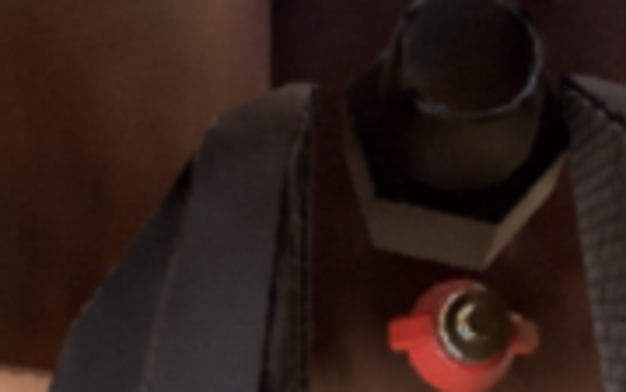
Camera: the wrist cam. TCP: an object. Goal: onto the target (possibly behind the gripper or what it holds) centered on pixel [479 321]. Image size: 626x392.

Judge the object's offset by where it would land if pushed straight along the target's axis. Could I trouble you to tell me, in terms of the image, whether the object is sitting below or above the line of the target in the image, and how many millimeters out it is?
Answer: Above, 12.7 mm
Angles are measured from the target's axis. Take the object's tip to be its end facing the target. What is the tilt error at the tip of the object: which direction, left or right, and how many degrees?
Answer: Right, 2°
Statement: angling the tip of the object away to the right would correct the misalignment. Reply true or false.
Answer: false
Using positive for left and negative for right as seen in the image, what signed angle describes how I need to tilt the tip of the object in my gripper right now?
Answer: 2°
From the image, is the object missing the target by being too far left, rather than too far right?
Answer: Yes
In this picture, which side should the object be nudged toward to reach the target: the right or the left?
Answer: It should be nudged toward the right.
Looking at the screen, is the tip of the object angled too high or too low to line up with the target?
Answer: Too low
